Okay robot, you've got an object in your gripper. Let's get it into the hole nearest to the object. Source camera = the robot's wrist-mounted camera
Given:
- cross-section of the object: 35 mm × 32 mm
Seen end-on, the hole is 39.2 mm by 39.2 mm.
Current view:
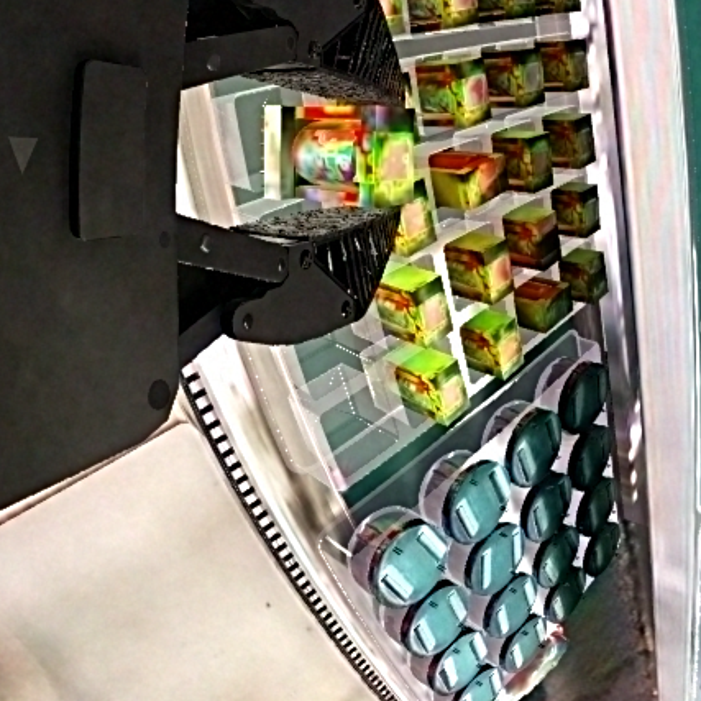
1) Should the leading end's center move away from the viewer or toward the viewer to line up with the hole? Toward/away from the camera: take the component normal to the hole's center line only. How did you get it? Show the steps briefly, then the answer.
Leading end at [292, 150], hole at [284, 134]
Gap along the axis ≈ 18.3 mm
Pushed straight in, it lands at [270, 148]
Its miss has a component of 13.1 px toward the viewer
Scale that way ≈ 2.1 px/mm
Offset = 13.1 / 2.1 = 6.2 mm
Final answer: Away

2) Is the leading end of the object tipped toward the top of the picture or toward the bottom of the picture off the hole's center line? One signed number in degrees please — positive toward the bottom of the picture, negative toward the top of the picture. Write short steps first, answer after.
Leading end at [292, 150]
50 mm back along its center line: [390, 156]
If it were straight, that would be at [369, 157]
The difference has a component of 2.9 px toward the top of the picture
At about 3.14 px/mm, that's 2.9 / 3.14 = 0.9 mm
Its tail end leans asin(0.9 / 50) = 1° that way, so its leading end points toward the bottom of the picture
Final answer: 1

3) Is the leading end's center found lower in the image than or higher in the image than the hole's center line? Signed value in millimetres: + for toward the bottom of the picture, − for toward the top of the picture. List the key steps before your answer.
Leading end at [292, 150], hole at [284, 134]
Gap along the axis ≈ 18.3 mm
Pushed straight in, it lands at [270, 148]
Its miss has a component of 15.4 px toward the bottom of the picture
Scale that way ≈ 2.5 px/mm
Offset = 15.4 / 2.5 = 6.2 mm
Final answer: 6.2

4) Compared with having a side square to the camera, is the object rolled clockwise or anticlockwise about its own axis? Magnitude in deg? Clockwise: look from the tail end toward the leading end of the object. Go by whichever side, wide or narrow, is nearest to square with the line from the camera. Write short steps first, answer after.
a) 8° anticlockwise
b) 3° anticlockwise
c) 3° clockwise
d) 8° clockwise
Across its leading end, its midline runs from [292, 185] to [292, 116]
Square to the camera, that would run from [290, 185] to [294, 116]
So it's rolled about 3° anticlockwise
Final answer: b

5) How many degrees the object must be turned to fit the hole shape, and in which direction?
14° counterclockwise

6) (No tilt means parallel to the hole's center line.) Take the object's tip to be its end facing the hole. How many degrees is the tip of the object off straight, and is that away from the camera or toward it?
10°, toward the camera

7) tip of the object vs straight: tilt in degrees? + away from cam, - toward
-10°

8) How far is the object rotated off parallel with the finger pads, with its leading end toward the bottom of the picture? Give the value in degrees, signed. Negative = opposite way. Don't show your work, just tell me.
0

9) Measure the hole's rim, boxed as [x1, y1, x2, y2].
[232, 76, 332, 196]

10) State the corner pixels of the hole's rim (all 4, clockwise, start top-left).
[232, 94], [316, 76], [332, 169], [252, 196]

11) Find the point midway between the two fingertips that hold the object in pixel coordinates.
[391, 155]

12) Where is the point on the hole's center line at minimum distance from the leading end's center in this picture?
[307, 135]
